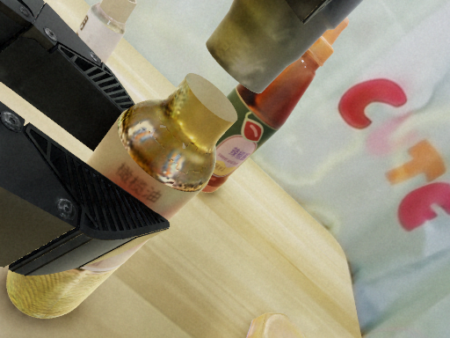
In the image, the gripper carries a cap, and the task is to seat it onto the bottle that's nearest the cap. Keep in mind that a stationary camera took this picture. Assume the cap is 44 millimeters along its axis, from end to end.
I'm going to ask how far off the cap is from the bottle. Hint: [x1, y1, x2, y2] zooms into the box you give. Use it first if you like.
[130, 0, 330, 200]
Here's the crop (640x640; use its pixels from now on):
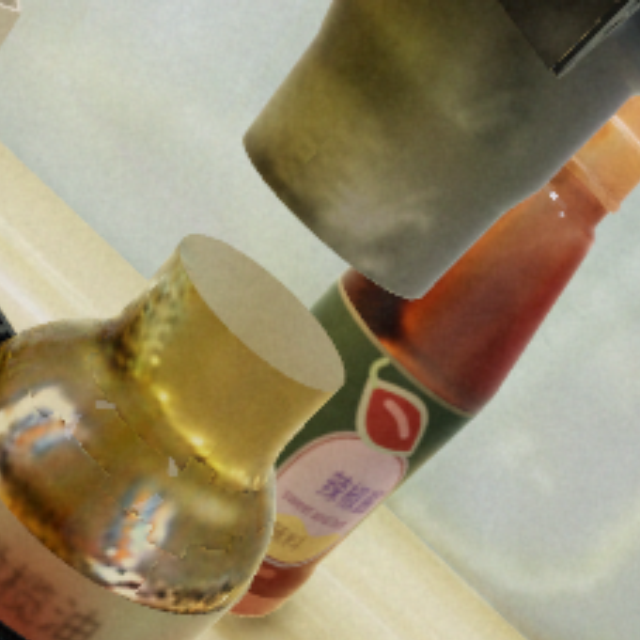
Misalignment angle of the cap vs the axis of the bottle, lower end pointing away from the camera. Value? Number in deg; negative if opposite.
-1
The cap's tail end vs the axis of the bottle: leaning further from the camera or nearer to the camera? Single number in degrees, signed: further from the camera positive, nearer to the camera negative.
+1
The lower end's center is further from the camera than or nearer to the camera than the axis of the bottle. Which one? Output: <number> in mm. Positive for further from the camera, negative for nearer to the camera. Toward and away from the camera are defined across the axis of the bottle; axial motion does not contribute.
+3.1
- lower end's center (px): [334, 217]
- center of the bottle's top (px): [266, 311]
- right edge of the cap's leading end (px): [421, 298]
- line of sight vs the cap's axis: 78°
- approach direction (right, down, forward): [-0.65, 0.62, 0.44]
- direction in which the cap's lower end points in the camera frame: [-0.64, 0.63, 0.44]
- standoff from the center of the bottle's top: 12.5 mm
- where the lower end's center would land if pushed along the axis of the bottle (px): [264, 298]
